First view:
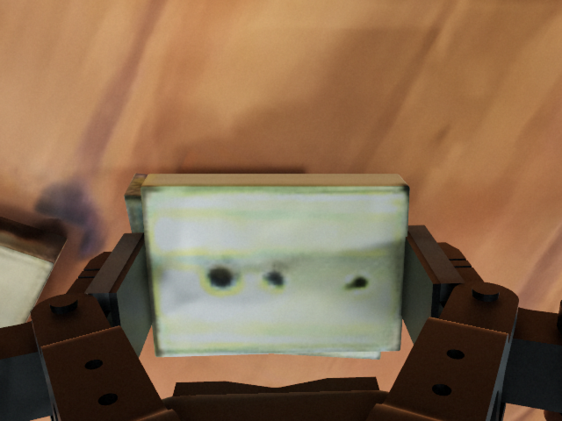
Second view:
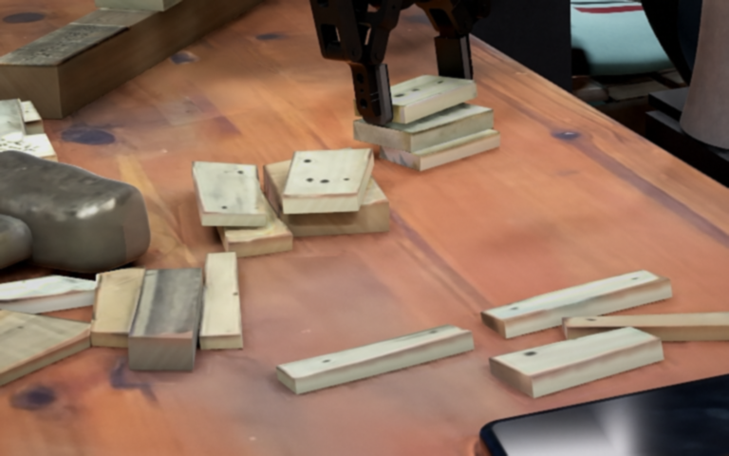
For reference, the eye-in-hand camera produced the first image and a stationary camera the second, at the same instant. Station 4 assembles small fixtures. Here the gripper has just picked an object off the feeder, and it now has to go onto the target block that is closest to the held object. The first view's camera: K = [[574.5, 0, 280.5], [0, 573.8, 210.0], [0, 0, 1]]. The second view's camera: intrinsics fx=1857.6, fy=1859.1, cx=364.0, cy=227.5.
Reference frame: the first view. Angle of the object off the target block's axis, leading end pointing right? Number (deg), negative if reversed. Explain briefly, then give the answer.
Leading end at (274, 256)
10 mm back along its center line: (274, 273)
If it were straight, that would be at (275, 275)
The difference has a component of 0.8 px left
At about 3.97 px/mm, that's 0.8 / 3.97 = 0.2 mm
Its tail end leans asin(0.2 / 10) = 1° that way, so its leading end points right
Answer: +1
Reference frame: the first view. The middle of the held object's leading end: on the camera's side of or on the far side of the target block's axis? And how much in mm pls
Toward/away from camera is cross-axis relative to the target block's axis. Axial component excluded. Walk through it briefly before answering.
The first view: leading end at (274, 256), target block at (261, 283)
The second view: leading end at (416, 106), target block at (423, 114)
Let g be the gap along the axis, d the offset away from the first view's camera, and s the offset to the right in the first view
s ≈ 3.7 mm
In the first view it looks -7.3 mm out along the axis: 0.52 g + 0.85 d - 0.02 s = -7.3
In the second view it looks 5.3 mm out along the axis: 0.96 g - 0.21 d + 0.2 s = 5.3
Solving: g = 2.5 mm, d = -10.1 mm
Answer: 10.1 mm to the camera's side
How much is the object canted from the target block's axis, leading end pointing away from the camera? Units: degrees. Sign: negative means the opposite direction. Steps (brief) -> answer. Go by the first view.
Leading end at (274, 256)
10 mm back along its center line: (274, 273)
If it were straight, that would be at (275, 275)
The difference has a component of 2.6 px towards the camera
At about 3.43 px/mm, that's 2.6 / 3.43 = 0.8 mm
Its tail end leans asin(0.8 / 10) = 5° that way, so its leading end points away from the camera
Answer: +5
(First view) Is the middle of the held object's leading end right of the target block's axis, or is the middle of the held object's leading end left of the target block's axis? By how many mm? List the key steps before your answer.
Leading end at (274, 256), target block at (261, 283)
Gap along the axis ≈ 2.5 mm
Pushed straight on, it lands at (274, 252)
Its miss has a component of 13.3 px right
Scale that way ≈ 3.63 px/mm
Offset = 13.3 / 3.63 = 3.7 mm
Answer: 3.7 mm right
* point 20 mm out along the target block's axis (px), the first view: (261, 326)
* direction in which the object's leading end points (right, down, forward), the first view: [-0.01, -0.34, 0.94]
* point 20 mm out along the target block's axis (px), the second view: (421, 84)
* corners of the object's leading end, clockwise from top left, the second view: (353, 116), (425, 90), (478, 97), (405, 124)
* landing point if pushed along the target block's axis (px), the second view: (416, 110)
